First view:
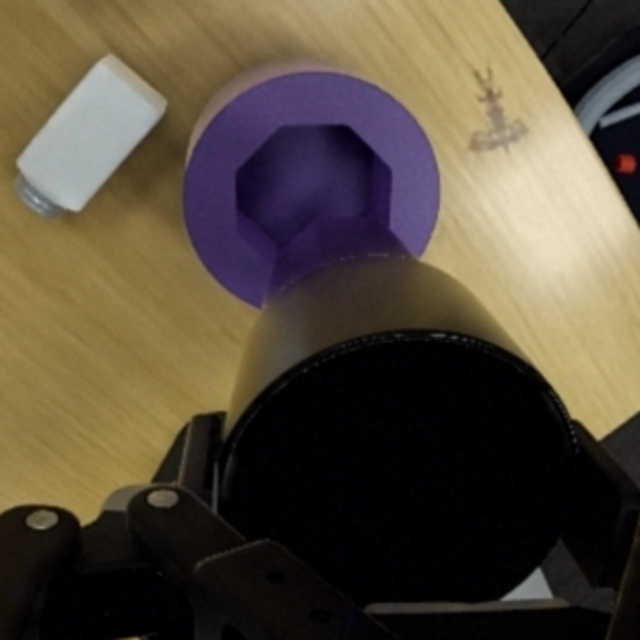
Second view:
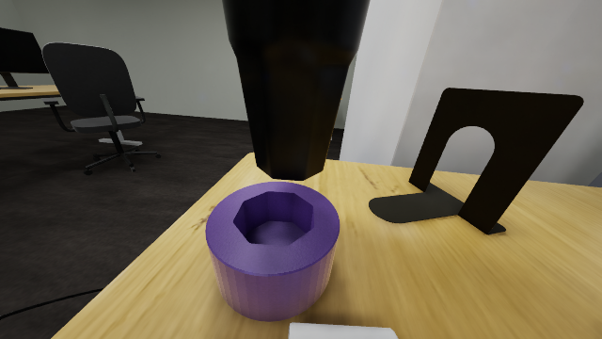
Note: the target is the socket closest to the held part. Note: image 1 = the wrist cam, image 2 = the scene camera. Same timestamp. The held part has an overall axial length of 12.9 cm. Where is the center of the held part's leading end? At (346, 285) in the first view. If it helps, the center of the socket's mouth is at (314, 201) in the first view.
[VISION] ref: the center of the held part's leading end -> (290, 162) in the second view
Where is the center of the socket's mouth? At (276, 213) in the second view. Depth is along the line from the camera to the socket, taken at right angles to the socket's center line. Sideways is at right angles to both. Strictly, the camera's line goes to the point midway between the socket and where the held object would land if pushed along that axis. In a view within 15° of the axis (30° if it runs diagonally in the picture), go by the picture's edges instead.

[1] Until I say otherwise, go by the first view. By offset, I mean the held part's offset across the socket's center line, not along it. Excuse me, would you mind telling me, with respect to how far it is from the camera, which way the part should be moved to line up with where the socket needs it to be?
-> Nearer the camera

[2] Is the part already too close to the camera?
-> No

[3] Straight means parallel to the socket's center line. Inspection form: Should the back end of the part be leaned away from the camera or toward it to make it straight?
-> The back end should be leaned 5.2° away from the camera.

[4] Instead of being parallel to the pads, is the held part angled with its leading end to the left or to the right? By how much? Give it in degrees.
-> Right, 1.2°

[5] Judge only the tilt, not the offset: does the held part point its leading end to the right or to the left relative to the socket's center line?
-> Right
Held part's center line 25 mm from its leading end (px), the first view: (353, 311)
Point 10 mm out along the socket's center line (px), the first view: (317, 208)
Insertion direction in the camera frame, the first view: [-0.05, -0.51, 0.86]
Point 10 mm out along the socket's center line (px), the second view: (276, 203)
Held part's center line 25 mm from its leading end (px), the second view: (291, 132)
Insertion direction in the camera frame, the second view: [-0.06, 0.89, 0.45]
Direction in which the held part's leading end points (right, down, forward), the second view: [-0.06, 0.84, 0.54]
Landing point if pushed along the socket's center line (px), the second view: (289, 199)
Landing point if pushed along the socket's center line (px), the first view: (331, 248)
